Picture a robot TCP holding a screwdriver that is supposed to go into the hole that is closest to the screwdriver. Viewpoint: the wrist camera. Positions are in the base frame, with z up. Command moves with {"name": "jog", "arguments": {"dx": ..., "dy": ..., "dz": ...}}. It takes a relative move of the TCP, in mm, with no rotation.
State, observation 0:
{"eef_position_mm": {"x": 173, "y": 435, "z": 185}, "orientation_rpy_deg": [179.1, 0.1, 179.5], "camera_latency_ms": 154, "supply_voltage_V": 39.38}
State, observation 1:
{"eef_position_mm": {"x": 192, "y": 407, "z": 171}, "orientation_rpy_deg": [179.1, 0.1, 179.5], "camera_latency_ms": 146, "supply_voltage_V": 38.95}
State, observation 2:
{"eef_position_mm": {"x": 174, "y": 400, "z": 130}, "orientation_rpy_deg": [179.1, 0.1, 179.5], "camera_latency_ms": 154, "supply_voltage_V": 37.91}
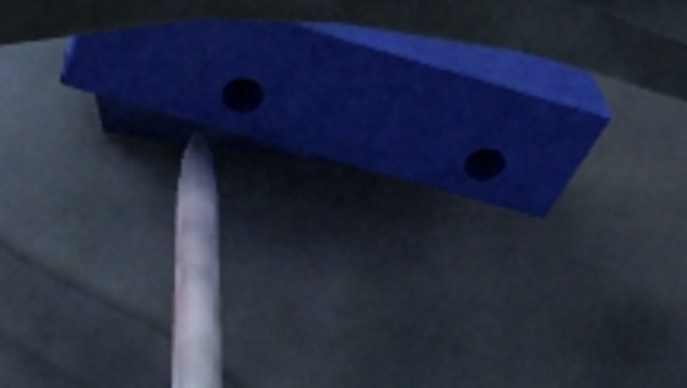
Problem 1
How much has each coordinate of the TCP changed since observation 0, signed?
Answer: {"x": 1, "y": -35, "z": -55}
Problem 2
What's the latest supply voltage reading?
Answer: 37.91 V
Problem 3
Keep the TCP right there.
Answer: {"name": "jog", "arguments": {"dx": 0, "dy": 0, "dz": 0}}
